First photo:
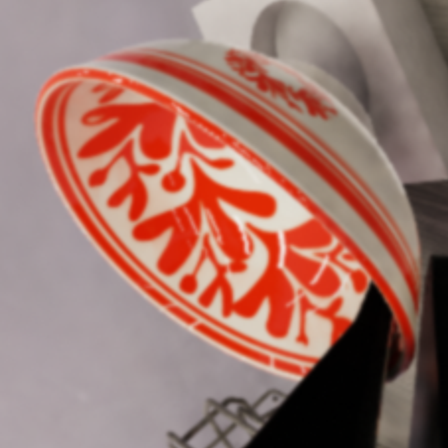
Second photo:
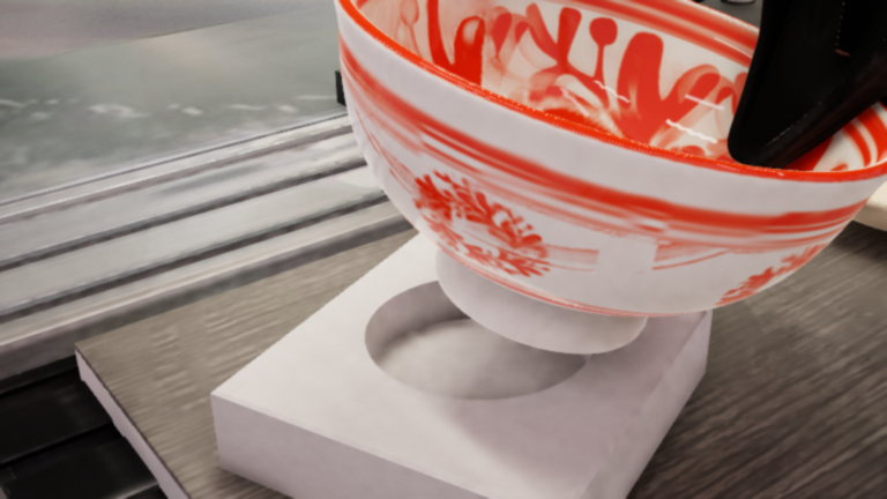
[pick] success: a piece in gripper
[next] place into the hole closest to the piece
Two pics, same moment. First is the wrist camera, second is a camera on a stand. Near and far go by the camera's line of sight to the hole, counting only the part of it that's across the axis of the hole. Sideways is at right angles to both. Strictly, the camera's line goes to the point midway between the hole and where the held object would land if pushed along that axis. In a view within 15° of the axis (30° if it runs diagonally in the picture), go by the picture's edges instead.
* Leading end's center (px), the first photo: [307, 122]
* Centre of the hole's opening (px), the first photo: [305, 76]
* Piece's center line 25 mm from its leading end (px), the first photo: [265, 174]
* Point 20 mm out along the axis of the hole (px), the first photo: [261, 101]
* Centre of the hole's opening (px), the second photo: [479, 332]
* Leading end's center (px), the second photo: [537, 293]
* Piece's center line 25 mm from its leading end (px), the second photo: [570, 196]
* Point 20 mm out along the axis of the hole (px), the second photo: [479, 256]
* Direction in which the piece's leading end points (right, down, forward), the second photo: [-0.24, 0.85, 0.47]
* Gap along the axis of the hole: 11 mm
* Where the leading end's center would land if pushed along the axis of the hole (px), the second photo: [536, 335]
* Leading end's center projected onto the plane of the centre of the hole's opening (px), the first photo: [330, 107]
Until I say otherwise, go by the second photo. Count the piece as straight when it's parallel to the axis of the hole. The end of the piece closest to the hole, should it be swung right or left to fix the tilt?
It should be swung right.
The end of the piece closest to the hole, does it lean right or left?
It leans left.
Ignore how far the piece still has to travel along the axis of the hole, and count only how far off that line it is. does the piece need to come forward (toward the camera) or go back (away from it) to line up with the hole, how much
back, 1 mm
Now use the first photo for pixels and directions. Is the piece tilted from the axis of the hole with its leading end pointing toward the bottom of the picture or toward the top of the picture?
Up
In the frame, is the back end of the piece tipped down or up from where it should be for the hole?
down
